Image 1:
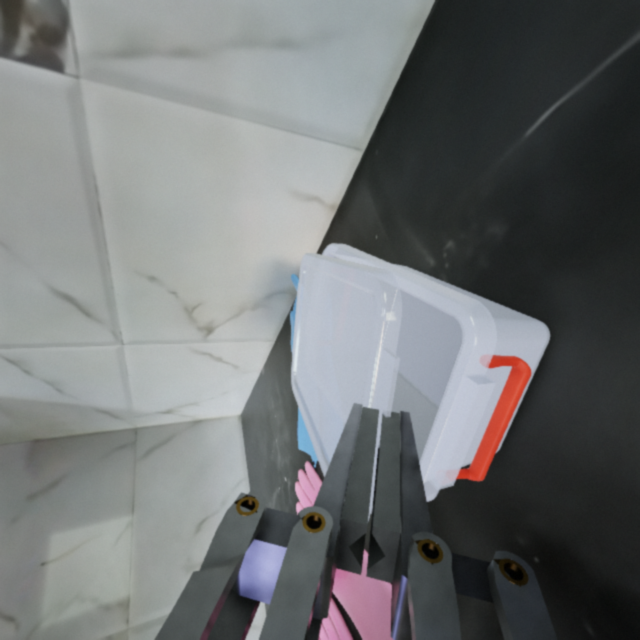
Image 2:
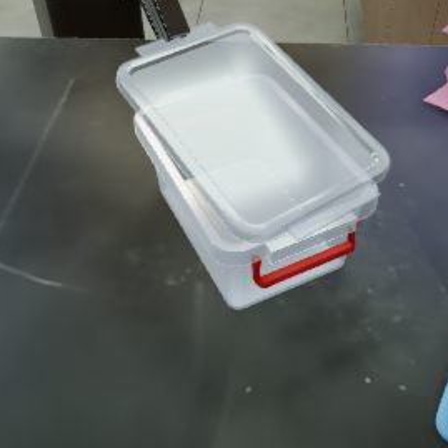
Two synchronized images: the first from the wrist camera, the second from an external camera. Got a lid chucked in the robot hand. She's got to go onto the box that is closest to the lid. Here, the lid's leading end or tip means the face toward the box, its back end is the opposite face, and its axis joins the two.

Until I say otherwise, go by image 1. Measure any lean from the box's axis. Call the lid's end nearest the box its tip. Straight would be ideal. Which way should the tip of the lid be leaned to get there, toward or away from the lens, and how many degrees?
Away from the lens, 10°
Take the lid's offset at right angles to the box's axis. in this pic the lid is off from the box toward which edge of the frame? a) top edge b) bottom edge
b
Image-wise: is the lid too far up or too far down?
Too far down
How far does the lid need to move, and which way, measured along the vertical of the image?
2 mm toward the top
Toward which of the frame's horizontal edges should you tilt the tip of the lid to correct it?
Toward the top edge
